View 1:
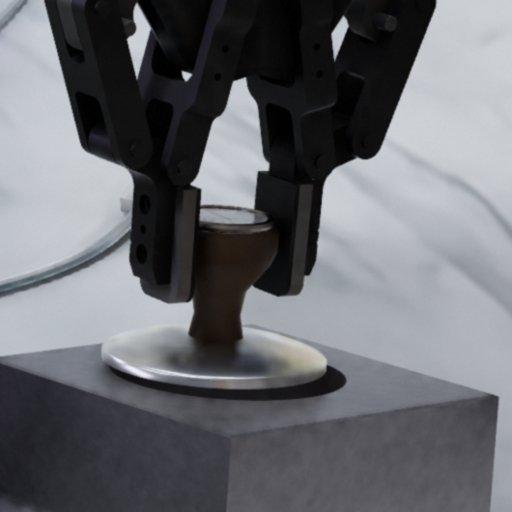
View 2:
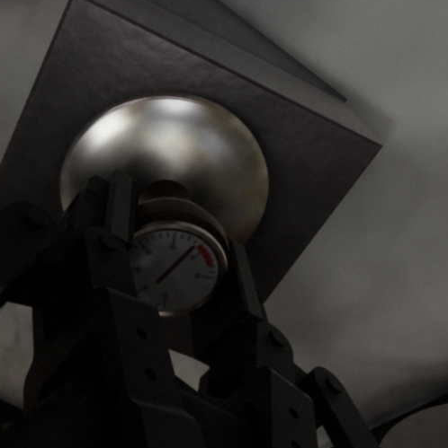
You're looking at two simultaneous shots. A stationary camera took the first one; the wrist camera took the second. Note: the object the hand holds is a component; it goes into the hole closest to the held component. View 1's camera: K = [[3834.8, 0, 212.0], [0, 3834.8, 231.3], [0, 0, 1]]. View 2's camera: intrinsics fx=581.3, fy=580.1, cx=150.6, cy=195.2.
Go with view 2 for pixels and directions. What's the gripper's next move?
Move the component 5.0 mm farther from the camera. Then guide it straight in.
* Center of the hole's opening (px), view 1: x=227, y=372
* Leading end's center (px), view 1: x=213, y=361
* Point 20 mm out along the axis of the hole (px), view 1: x=231, y=311
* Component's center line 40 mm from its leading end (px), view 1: x=222, y=239
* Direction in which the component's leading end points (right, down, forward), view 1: [-0.07, 0.98, 0.20]
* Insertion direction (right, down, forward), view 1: [-0.06, 0.98, 0.19]
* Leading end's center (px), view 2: x=164, y=190
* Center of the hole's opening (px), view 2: x=163, y=198
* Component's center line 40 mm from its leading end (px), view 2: x=167, y=256
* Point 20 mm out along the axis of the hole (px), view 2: x=165, y=228
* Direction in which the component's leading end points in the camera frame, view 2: [0.00, -0.49, 0.87]
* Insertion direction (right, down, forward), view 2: [-0.01, -0.49, 0.87]
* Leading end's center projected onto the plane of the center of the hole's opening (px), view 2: x=163, y=186
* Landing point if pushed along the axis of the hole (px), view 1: x=213, y=370
